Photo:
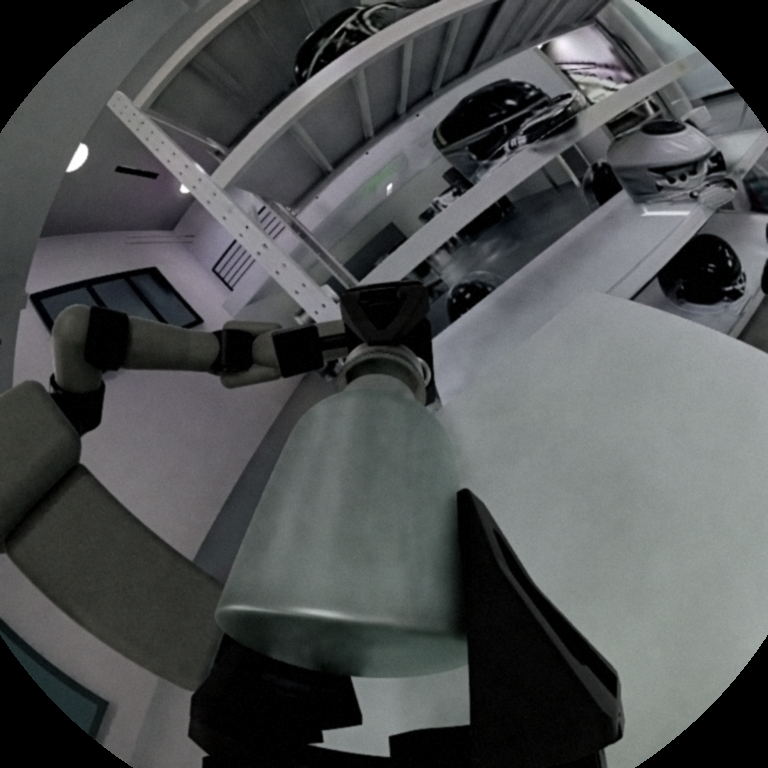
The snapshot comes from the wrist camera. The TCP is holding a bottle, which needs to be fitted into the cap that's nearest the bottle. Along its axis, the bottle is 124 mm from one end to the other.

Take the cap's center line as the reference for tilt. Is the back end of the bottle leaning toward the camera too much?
No
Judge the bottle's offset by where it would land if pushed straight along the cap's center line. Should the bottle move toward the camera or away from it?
toward
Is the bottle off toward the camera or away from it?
away
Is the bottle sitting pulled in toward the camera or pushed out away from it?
Pushed out away from the camera, 3.4 mm.
